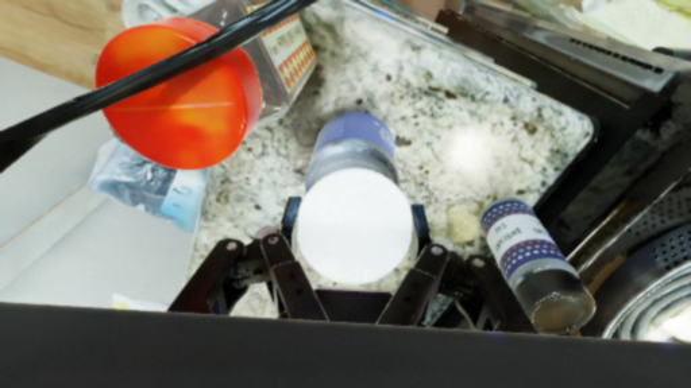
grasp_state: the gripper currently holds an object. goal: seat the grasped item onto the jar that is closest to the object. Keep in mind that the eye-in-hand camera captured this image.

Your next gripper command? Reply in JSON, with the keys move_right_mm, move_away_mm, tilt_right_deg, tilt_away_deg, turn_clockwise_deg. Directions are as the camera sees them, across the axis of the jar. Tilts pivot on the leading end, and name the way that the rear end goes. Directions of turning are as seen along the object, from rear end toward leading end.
{"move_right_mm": -3.5, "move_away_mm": -0.3, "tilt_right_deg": 0, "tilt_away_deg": 27, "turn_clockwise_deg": 0}
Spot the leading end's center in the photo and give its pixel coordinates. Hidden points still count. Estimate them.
(354, 224)
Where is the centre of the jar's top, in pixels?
(350, 199)
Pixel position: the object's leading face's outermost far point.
(350, 278)
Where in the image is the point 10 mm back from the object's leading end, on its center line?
(354, 227)
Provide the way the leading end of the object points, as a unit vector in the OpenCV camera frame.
[0.02, -0.10, 0.99]
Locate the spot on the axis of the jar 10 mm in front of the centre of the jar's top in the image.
(349, 208)
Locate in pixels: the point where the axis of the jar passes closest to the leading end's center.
(348, 223)
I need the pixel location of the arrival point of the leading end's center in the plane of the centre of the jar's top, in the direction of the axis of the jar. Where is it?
(355, 200)
